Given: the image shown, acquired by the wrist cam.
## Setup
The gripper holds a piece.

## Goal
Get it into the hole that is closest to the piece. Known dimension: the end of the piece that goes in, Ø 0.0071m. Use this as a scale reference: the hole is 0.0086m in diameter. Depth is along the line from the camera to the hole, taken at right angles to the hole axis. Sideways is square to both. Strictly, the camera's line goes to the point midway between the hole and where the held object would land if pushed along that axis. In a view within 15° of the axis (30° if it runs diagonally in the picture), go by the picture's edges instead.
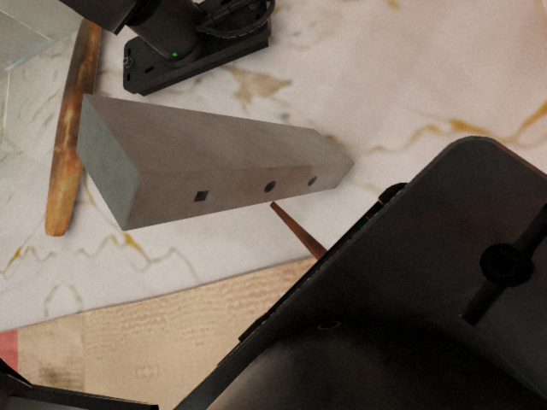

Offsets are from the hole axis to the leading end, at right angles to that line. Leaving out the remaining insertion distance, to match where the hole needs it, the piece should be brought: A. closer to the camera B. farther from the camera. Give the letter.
B
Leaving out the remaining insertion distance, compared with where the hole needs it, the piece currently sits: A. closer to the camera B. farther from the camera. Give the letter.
A
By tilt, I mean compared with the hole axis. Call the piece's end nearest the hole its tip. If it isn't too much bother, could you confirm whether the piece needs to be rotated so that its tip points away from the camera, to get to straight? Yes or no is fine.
Yes
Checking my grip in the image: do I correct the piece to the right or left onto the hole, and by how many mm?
Right, 6 mm
